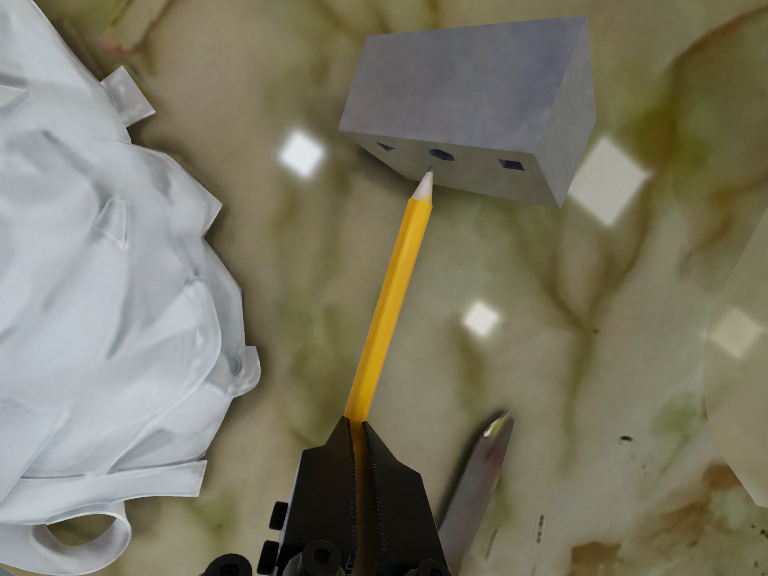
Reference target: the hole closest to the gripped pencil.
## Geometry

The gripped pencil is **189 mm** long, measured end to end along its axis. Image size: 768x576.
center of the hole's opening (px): (441, 155)
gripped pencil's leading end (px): (431, 166)
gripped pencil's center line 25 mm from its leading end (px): (407, 244)
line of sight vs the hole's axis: 74°
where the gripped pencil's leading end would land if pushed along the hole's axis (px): (436, 152)
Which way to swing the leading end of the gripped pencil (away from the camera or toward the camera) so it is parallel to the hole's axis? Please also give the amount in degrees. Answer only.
away, 1°
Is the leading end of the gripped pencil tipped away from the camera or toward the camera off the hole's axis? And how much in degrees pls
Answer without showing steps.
toward, 1°
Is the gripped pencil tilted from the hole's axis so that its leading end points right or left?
left
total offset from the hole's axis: 2 mm
